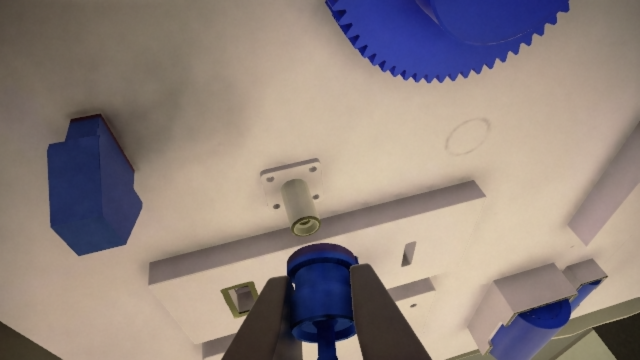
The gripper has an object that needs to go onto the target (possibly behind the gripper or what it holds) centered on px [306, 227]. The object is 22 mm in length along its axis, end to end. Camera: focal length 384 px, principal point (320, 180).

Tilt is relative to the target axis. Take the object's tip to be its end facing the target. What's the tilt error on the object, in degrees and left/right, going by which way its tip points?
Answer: 12.2° right
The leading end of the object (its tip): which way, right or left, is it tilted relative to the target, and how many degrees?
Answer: Right, 12.2°
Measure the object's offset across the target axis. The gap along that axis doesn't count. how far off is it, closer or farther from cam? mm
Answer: closer, 13 mm
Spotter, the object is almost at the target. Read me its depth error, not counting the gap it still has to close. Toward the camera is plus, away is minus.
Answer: +13 mm
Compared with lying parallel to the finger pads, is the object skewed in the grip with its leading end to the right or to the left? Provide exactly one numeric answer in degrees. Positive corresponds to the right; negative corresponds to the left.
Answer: 0.1
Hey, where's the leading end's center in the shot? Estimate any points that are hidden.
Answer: (320, 260)
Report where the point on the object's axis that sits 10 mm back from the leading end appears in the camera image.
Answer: (324, 305)
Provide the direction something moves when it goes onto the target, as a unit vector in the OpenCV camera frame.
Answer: [-0.26, -0.70, 0.67]
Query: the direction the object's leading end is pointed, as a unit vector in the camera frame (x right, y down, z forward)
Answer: [-0.06, -0.75, 0.66]
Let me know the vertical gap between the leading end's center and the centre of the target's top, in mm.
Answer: 19
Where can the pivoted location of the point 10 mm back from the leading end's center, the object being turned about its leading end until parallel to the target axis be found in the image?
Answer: (334, 302)
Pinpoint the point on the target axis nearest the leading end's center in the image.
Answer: (325, 289)
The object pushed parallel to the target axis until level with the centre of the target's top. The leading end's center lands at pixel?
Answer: (300, 196)
